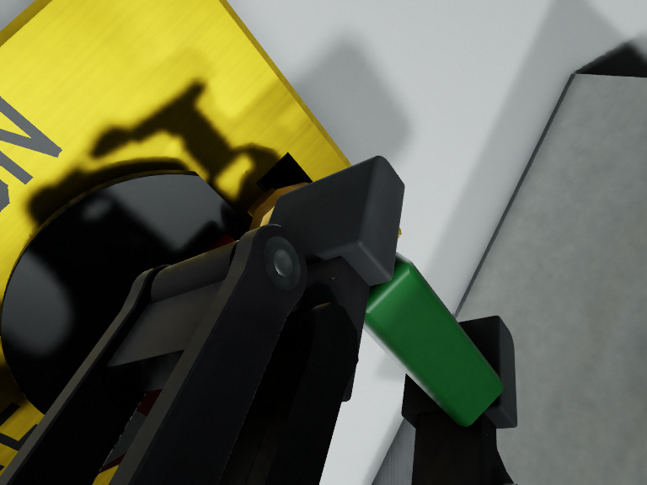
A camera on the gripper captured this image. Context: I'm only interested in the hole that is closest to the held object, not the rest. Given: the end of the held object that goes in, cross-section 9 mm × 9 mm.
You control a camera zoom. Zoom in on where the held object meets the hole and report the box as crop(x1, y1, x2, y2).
crop(180, 120, 360, 300)
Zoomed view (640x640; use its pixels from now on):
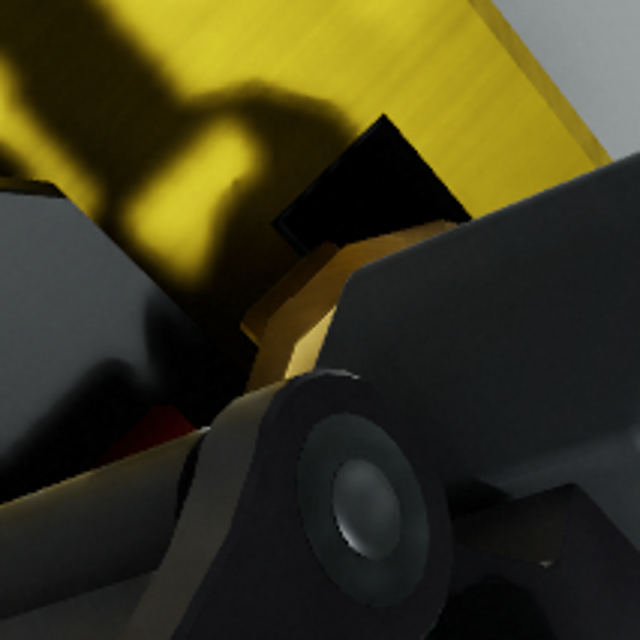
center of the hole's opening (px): [376, 222]
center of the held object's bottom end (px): [308, 312]
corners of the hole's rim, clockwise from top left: [280, 223], [383, 122], [467, 222], [369, 319]
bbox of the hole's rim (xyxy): [280, 122, 467, 319]
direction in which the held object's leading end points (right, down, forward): [-0.42, -0.33, 0.84]
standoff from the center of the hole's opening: 1 mm
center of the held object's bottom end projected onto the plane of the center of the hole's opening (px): [304, 308]
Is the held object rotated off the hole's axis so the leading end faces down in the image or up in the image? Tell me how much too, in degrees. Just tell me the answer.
up, 0.5°
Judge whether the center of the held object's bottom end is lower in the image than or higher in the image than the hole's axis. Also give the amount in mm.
lower, 6 mm
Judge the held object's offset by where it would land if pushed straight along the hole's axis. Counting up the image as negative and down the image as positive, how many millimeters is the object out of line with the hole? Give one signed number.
+6 mm
